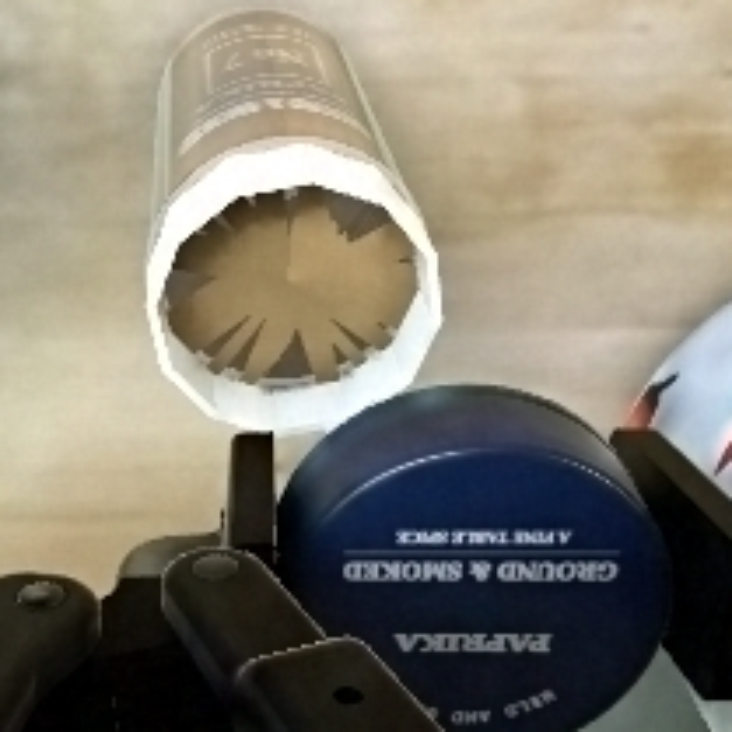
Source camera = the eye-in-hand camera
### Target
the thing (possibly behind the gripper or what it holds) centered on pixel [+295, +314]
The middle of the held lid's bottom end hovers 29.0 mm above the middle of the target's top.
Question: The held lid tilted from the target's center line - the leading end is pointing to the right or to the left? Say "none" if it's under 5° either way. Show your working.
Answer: Leading end at (451, 546)
10 mm back along its center line: (465, 589)
If it were straight, that would be at (468, 595)
The difference has a component of 1.1 px to the left
At about 7.58 px/mm, that's 1.1 / 7.58 = 0.1 mm
Its rear end leans asin(0.1 / 10) = 1° that way, so its leading end points to the right
So: none
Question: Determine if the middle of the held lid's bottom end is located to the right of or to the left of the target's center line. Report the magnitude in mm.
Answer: right, 12.9 mm
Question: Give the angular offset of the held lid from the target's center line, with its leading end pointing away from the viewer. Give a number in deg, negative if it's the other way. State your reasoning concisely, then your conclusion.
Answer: Leading end at (451, 546)
10 mm back along its center line: (465, 589)
If it were straight, that would be at (468, 595)
The difference has a component of 6.2 px toward the viewer
At about 5.5 px/mm, that's 6.2 / 5.5 = 1.1 mm
Its rear end leans asin(1.1 / 10) = 6° that way, so its leading end points away from the viewer
So: 6
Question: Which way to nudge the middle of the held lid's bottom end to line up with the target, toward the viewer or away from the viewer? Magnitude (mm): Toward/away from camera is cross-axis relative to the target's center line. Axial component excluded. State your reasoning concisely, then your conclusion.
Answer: Leading end at (451, 546), target at (295, 314)
Gap along the axis ≈ 29.0 mm
Pushed straight on, it lands at (413, 431)
Its miss has a component of 144.3 px away from the viewer
Scale that way ≈ 5.29 px/mm
Offset = 144.3 / 5.29 = 27.3 mm
So: toward, 27.3 mm
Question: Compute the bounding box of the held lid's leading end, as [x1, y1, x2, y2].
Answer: [270, 383, 638, 688]
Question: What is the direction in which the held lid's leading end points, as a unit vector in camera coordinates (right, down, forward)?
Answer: [0.03, -0.42, 0.91]
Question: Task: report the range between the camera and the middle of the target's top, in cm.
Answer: 17.2 cm
